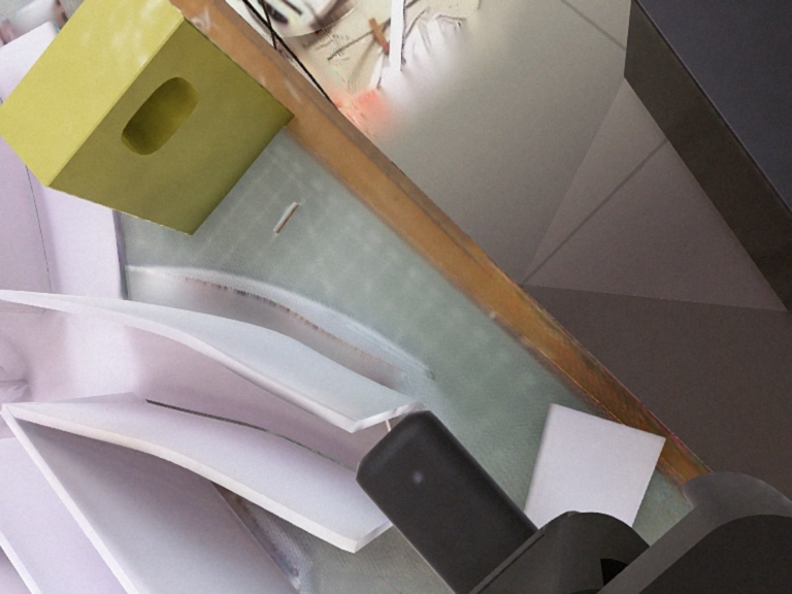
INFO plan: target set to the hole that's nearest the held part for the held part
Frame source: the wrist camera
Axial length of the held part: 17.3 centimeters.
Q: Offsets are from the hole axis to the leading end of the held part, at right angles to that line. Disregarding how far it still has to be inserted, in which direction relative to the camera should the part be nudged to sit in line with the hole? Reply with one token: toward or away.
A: away
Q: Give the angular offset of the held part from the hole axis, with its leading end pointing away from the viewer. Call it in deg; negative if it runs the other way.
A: -3
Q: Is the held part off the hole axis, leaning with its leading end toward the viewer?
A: Yes
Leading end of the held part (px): (386, 437)
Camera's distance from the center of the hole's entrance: 20.8 cm
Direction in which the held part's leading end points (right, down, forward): [-0.68, -0.70, 0.22]
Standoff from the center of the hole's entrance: 114 mm
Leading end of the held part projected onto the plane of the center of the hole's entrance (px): (112, 143)
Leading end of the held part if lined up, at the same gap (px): (432, 394)
